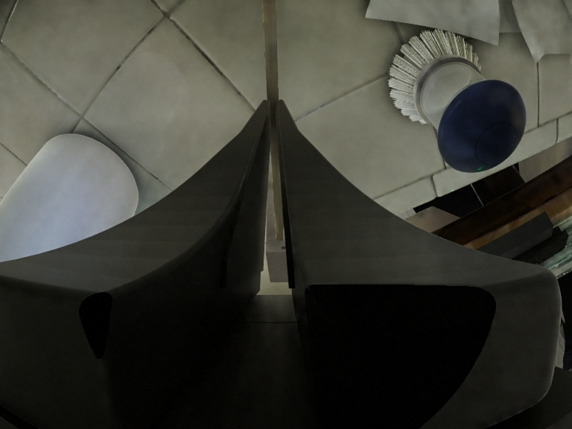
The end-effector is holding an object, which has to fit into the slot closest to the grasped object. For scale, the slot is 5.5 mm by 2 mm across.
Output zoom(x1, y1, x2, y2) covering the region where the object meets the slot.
zoom(220, 180, 320, 280)
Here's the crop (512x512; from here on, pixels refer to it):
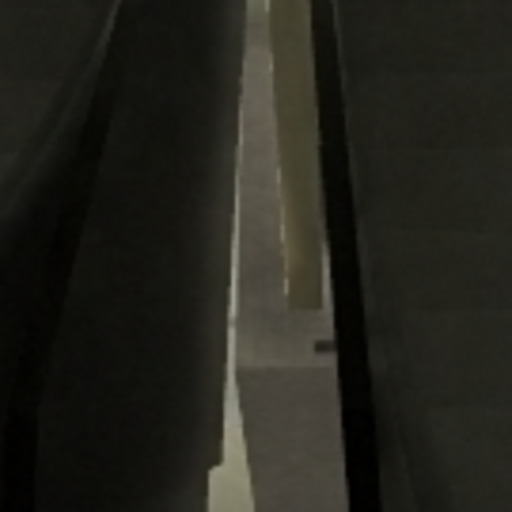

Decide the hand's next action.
Move the object 4 mm right and 2 mm closer to the camera. Then guide it straight in.
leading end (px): [305, 306]
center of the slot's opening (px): [333, 346]
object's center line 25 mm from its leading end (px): [299, 193]
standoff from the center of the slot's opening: 7 mm
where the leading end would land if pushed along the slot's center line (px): [307, 335]
